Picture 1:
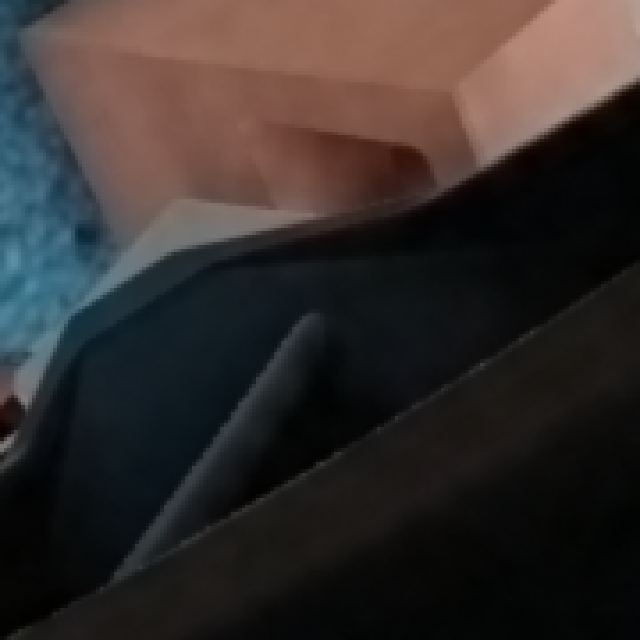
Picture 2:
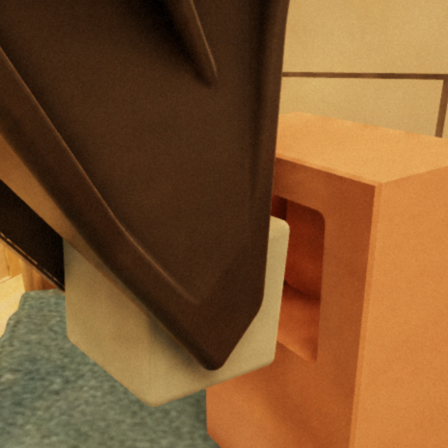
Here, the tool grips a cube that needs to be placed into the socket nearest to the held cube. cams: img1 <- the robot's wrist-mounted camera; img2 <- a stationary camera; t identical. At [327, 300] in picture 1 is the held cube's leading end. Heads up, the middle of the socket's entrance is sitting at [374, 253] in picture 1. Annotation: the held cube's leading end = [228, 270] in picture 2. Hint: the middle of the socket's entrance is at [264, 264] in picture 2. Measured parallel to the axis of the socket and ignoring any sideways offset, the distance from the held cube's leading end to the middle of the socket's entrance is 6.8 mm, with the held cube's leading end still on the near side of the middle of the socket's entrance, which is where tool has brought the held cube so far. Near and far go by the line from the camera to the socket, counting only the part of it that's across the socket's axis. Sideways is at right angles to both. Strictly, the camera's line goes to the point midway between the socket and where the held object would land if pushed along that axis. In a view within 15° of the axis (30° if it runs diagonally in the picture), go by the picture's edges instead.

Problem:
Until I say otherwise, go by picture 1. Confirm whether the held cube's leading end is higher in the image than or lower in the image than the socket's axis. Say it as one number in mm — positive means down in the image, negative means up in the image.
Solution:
0.5
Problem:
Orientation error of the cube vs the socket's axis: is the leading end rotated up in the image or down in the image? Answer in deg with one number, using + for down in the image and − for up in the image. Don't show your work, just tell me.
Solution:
-11
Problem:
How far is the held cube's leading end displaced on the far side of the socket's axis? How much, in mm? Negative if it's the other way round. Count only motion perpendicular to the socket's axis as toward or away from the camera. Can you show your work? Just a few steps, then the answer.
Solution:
Picture 1: leading end at [327, 300], socket at [374, 253]
Picture 2: leading end at [228, 270], socket at [264, 264]
Let g be the gap along the axis, d the offset away from picture 1's camera, and s the offset downward in picture 1
s ≈ 0.5 mm
In picture 1 it looks 5.7 mm out along the axis: 0.88 g + 0.48 d = 5.7
In picture 2 it looks -0.6 mm across the axis (down is positive): 1.0 d - 0.07 s = -0.6
Solving: g = 6.8 mm, d = -0.6 mm
Final answer: -0.6
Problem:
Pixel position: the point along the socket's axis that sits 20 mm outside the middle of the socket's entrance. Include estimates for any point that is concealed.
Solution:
[213, 389]
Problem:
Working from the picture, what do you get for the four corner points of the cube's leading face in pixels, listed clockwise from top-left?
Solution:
[173, 189], [362, 209], [485, 410], [299, 373]
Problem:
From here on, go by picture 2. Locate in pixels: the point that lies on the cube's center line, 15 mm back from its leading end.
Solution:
[152, 289]
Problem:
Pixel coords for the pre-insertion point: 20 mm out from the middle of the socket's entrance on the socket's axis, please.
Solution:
[155, 295]
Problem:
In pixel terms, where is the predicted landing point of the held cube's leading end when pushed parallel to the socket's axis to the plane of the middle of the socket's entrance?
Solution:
[264, 260]
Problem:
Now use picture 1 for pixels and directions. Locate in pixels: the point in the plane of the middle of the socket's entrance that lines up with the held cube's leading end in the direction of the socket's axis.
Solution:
[380, 255]
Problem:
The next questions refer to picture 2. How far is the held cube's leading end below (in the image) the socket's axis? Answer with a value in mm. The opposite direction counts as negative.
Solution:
-0.6
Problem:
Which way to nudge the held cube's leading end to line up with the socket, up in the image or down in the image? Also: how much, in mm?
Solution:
Down, 0.6 mm
